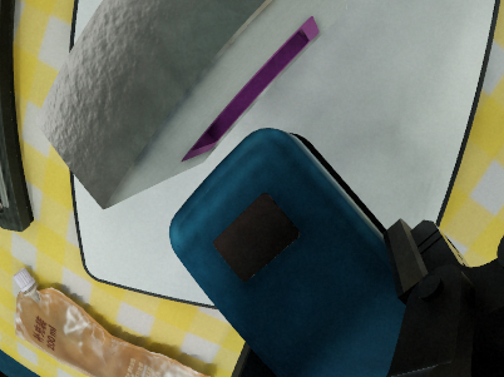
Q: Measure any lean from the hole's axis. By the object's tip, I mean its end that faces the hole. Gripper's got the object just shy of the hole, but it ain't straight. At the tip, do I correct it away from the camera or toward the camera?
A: Toward

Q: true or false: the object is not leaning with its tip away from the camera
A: false

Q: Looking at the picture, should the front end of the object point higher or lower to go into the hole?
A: lower

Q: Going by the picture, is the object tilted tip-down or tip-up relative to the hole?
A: tip-up

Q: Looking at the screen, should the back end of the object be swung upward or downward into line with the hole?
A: upward

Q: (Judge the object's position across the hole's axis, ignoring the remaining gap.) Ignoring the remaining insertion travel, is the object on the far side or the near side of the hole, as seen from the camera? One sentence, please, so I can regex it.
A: It is on the near side.

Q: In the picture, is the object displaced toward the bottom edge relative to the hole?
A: Yes

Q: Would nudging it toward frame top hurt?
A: No

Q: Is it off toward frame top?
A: No
